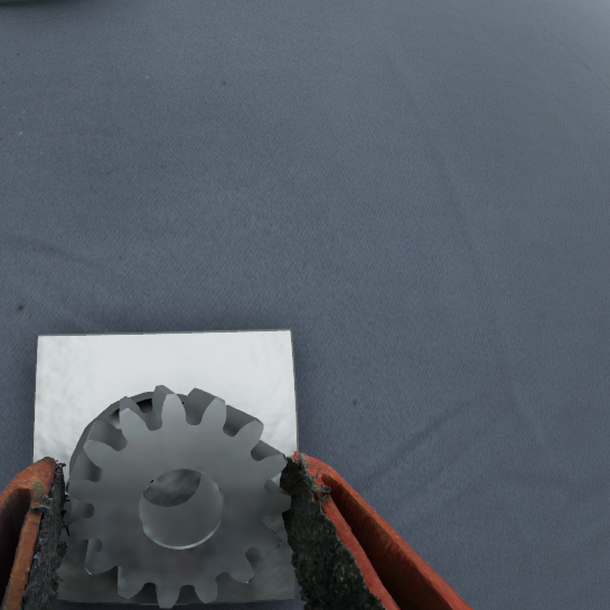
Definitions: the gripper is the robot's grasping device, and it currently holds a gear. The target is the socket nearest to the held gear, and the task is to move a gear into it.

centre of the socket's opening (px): (156, 479)
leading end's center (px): (168, 475)
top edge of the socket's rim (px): (155, 391)
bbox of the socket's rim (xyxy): [69, 392, 245, 566]
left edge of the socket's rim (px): (67, 479)
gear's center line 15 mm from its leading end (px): (175, 494)
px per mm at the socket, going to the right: 4.1

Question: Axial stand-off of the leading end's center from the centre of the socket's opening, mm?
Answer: Can't tell exactly from nearly end-on: roughly 0 to 11 mm. A side view would settle it.
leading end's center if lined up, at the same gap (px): (156, 480)
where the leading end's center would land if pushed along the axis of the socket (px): (167, 474)

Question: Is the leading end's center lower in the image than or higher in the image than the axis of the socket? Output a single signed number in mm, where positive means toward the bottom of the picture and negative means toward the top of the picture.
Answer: -1

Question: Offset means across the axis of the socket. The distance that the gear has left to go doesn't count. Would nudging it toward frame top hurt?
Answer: Yes

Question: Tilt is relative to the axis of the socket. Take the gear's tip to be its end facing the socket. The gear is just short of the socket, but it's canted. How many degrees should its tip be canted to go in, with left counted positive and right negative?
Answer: -4°

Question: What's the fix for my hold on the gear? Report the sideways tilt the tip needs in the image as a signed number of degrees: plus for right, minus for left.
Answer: 4°

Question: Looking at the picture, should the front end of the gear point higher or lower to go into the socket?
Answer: lower

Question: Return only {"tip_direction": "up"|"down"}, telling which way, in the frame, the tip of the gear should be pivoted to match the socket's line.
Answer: {"tip_direction": "down"}
